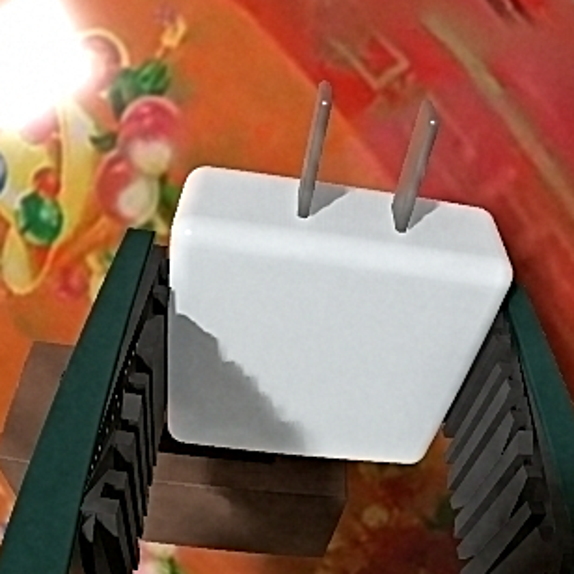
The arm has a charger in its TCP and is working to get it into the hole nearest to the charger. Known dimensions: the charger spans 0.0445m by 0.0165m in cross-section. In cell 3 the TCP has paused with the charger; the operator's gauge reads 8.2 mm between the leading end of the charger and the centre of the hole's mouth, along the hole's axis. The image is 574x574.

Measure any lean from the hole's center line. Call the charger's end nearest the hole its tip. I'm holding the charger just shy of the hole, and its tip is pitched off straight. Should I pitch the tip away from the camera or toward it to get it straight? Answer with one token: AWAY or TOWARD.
AWAY

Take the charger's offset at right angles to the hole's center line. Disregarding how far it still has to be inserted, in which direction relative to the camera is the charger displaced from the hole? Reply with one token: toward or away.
toward

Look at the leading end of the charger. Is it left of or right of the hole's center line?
Right

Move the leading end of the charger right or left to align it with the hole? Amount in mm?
Left, 24 mm

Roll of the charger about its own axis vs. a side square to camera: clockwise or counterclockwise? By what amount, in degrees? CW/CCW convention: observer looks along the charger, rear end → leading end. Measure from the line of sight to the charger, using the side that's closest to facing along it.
Counterclockwise, 11°

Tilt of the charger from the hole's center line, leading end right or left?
Left

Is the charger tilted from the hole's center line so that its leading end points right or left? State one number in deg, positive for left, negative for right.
2

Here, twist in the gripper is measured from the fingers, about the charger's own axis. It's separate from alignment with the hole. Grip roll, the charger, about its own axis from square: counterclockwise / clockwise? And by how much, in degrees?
0°
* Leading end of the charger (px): (297, 423)
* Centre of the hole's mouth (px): (167, 412)
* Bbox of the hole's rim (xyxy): [43, 362, 286, 464]
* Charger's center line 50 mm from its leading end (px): (358, 182)
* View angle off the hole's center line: 33°
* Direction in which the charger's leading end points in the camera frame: [-0.19, 0.75, 0.64]
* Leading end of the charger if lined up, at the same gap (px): (164, 388)
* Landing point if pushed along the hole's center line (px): (292, 446)
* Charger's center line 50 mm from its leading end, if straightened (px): (345, 199)
